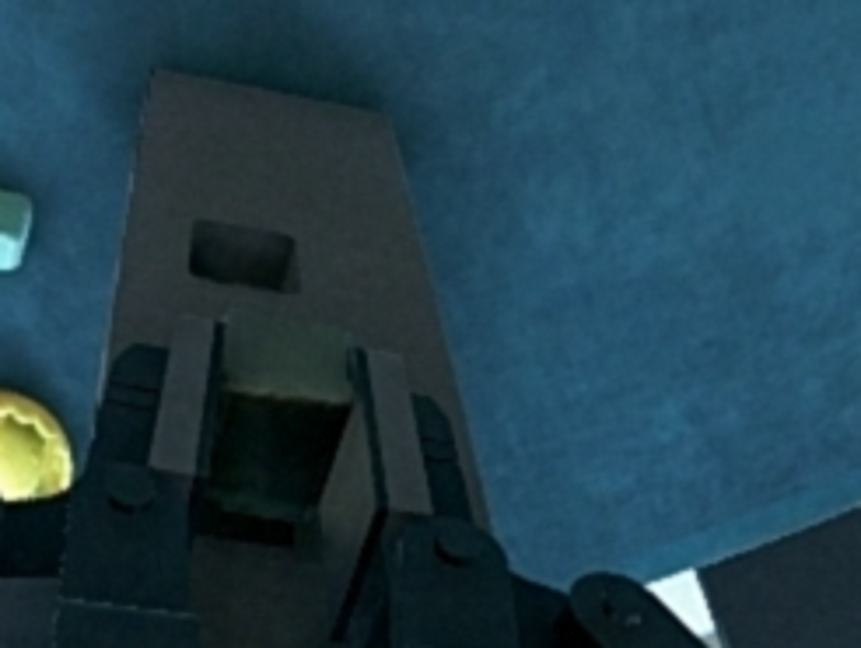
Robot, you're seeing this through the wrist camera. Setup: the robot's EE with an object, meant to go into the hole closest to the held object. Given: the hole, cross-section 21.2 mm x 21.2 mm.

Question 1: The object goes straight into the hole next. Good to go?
No. Twist the object 2.9° anticlockwise, as seen from its tail end. Then slide it straight in.

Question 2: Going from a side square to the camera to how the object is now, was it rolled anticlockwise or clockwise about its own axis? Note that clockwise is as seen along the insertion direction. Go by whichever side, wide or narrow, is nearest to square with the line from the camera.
anticlockwise
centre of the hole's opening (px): (248, 489)
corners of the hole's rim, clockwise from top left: (179, 429), (313, 449), (322, 551), (174, 531)
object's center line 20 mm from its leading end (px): (284, 369)
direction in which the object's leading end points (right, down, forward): [-0.22, 0.83, 0.51]
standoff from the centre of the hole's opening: 3 mm
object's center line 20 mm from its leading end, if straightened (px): (286, 370)
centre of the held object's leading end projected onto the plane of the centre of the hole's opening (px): (250, 487)
